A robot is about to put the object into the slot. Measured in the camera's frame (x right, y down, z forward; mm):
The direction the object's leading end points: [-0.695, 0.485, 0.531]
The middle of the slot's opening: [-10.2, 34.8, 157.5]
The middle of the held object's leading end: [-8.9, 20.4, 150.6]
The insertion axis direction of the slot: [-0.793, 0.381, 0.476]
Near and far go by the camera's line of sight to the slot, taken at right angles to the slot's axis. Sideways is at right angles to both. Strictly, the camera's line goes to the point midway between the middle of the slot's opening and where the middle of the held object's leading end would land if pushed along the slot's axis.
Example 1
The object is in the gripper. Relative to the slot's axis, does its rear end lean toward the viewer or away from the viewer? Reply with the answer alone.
Toward
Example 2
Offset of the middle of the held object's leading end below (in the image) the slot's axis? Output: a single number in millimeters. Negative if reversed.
-11.7
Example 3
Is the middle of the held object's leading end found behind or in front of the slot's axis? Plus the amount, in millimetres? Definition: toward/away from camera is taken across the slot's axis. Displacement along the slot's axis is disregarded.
In front, 4.5 mm
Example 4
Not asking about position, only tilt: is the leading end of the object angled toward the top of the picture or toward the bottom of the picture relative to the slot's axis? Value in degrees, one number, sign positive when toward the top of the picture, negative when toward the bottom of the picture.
-7.1
